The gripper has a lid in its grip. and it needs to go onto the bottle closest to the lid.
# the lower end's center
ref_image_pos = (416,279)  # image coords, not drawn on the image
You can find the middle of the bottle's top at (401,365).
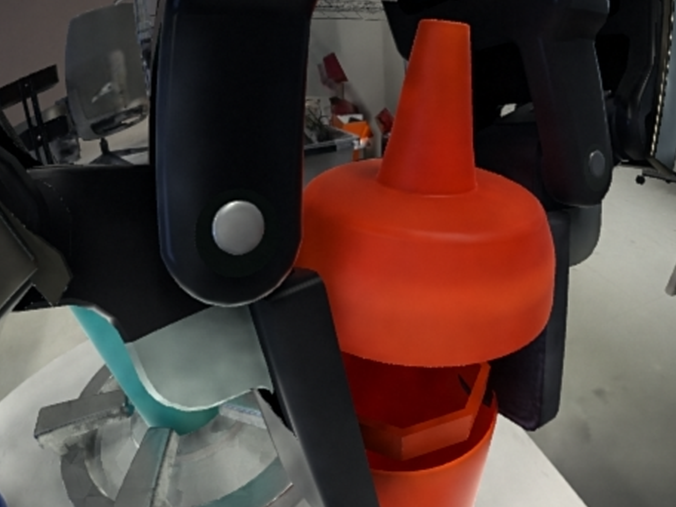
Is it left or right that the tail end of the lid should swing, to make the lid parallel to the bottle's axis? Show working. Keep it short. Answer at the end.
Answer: Lower end at (416,279)
30 mm back along its center line: (438,41)
If it were straight, that would be at (429,40)
The difference has a component of 9.7 px right
At about 10.06 px/mm, that's 9.7 / 10.06 = 1.0 mm
Its tail end leans asin(1.0 / 30) = 2° that way, so its lower end points left
Answer: left
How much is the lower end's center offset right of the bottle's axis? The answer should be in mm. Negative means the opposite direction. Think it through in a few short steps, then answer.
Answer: Lower end at (416,279), bottle at (401,365)
Gap along the axis ≈ 18.5 mm
Pushed straight on, it lands at (411,379)
Its miss has a component of 10.9 px right
Scale that way ≈ 6.21 px/mm
Offset = 10.9 / 6.21 = 1.8 mm
Answer: 1.8
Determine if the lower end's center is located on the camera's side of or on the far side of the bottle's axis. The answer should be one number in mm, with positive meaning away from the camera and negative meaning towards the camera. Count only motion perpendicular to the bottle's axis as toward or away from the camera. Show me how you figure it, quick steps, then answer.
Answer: Lower end at (416,279), bottle at (401,365)
Gap along the axis ≈ 18.5 mm
Pushed straight on, it lands at (411,379)
Its miss has a component of 13.3 px towards the camera
Scale that way ≈ 4.29 px/mm
Offset = 13.3 / 4.29 = 3.1 mm
Answer: -3.1
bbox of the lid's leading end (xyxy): [280, 223, 549, 372]
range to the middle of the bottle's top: 7.1 cm
